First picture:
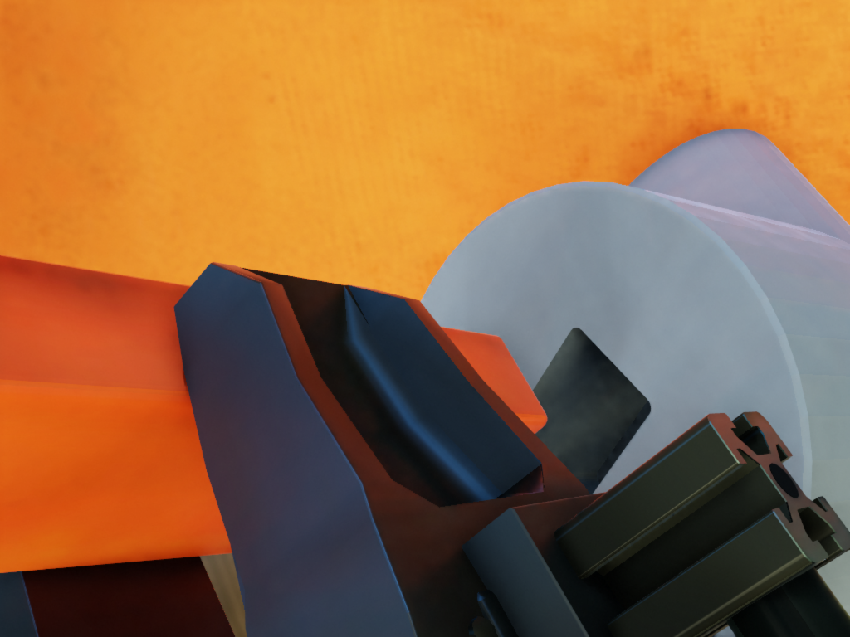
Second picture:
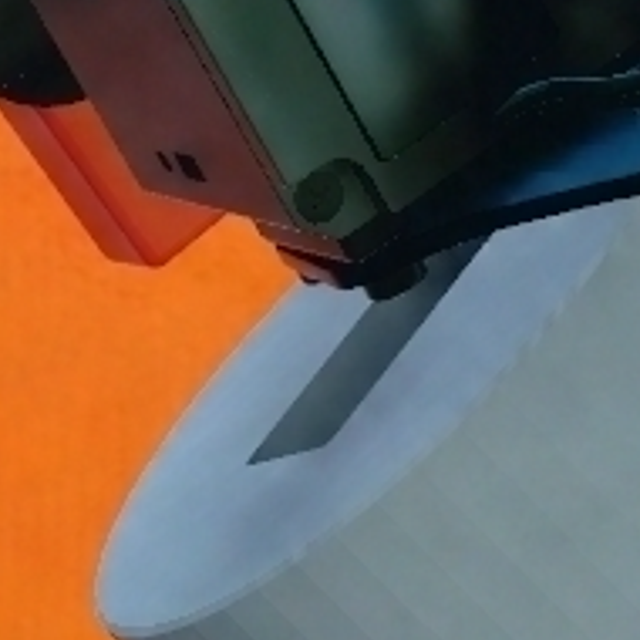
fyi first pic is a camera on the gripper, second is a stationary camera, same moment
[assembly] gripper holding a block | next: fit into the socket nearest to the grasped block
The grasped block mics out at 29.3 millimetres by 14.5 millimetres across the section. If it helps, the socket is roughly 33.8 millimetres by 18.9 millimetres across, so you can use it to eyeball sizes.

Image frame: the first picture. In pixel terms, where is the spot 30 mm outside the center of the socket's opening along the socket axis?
(404, 454)
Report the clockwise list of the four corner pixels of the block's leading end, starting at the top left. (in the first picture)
(369, 455), (502, 332), (554, 420), (410, 541)
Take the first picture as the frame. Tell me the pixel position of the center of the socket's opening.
(556, 448)
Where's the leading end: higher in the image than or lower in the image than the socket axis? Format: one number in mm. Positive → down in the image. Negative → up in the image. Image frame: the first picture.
-1.8
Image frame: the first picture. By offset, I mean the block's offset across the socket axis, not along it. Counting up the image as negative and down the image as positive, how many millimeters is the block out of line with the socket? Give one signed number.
-1.8 mm
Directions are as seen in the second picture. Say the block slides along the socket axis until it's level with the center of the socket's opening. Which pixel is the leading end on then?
(383, 327)
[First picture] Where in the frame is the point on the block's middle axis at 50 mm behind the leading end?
(148, 430)
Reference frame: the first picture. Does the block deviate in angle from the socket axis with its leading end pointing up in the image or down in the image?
down
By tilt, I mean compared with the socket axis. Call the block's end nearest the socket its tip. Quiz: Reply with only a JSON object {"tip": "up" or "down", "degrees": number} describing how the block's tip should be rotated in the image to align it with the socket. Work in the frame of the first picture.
{"tip": "up", "degrees": 1.8}
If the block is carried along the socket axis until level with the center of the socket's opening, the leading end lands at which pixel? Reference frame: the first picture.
(558, 437)
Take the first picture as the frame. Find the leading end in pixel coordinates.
(455, 439)
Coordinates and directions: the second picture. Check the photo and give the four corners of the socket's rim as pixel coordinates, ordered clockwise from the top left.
(423, 236), (512, 208), (327, 446), (241, 467)
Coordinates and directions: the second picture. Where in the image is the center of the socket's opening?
(376, 338)
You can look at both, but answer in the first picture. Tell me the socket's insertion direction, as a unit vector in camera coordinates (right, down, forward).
[0.75, 0.06, 0.65]
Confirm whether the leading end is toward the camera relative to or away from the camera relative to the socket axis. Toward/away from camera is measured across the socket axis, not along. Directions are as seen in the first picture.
toward
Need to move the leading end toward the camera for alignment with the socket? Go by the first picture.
no
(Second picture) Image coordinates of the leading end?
(240, 183)
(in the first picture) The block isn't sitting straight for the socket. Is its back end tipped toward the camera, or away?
Toward
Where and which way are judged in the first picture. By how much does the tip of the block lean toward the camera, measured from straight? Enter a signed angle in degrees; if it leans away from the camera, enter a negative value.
-9.1°
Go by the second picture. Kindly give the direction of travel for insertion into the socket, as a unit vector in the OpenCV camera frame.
[0.68, 0.68, 0.26]
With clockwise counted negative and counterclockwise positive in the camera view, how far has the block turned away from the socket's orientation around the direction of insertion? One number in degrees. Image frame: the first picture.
-12.6°
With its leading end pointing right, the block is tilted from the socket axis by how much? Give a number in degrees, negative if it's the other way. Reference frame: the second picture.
-9.2
